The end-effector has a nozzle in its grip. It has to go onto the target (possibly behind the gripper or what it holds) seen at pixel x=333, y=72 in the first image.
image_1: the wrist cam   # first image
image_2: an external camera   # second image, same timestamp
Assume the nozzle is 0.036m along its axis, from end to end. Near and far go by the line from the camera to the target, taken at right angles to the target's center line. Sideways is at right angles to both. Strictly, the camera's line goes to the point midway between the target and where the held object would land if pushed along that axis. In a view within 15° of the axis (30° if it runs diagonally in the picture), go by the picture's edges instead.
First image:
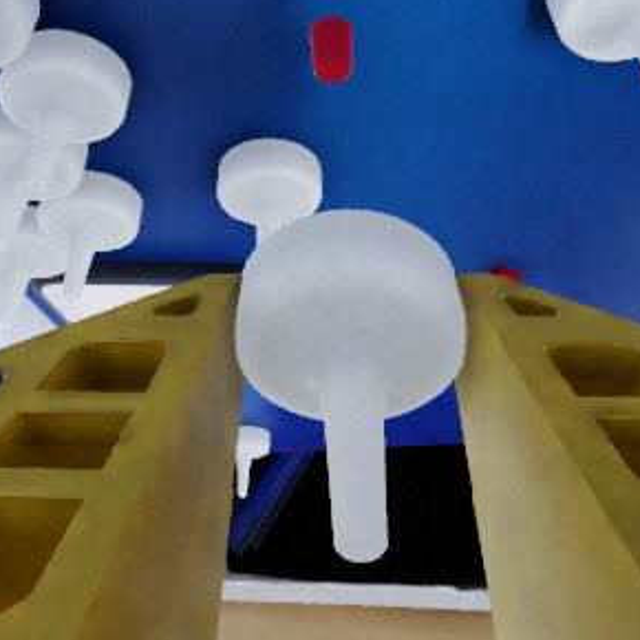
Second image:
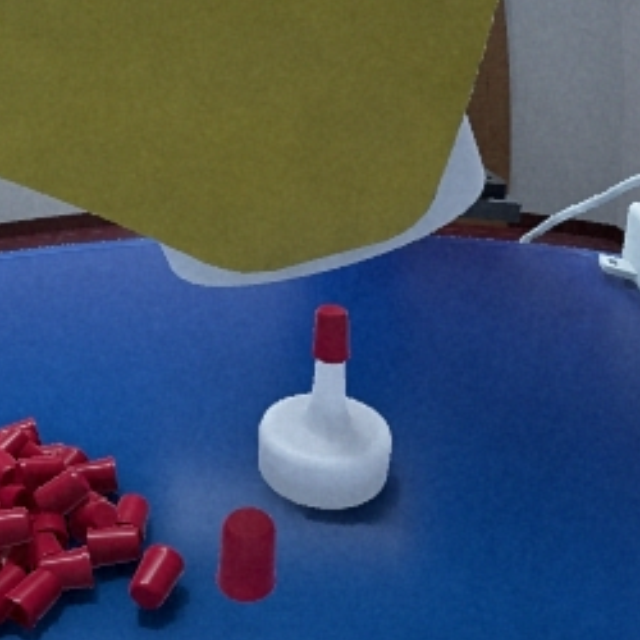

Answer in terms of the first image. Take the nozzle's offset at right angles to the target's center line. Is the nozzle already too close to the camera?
No

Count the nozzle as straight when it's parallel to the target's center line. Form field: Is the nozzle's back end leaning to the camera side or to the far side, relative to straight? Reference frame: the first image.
The back end leans 18° to the camera side.
